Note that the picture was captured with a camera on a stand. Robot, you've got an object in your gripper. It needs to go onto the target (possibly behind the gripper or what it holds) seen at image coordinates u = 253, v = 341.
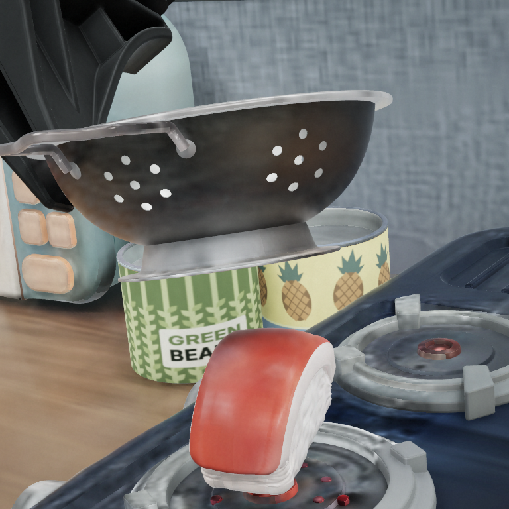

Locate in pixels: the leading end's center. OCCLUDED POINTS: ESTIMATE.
(229, 266)

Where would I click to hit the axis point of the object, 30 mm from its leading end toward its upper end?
(213, 155)

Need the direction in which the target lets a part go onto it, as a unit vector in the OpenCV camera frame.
[0.09, 0.95, 0.31]

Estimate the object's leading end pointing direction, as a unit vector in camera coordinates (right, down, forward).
[0.15, 0.99, 0.03]

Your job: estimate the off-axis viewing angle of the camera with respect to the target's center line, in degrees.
68°

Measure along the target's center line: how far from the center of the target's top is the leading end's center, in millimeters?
20.1 mm

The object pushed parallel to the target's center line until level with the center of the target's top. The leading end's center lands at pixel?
(237, 335)

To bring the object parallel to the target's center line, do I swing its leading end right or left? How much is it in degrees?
Left, 3°

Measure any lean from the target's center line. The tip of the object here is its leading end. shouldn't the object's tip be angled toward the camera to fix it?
no

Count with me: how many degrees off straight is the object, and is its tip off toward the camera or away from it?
16 degrees, toward the camera.

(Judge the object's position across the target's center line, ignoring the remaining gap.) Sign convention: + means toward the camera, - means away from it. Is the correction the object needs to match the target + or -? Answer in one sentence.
The correction is +.

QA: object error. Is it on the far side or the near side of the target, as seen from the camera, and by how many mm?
Far side, 5.7 mm
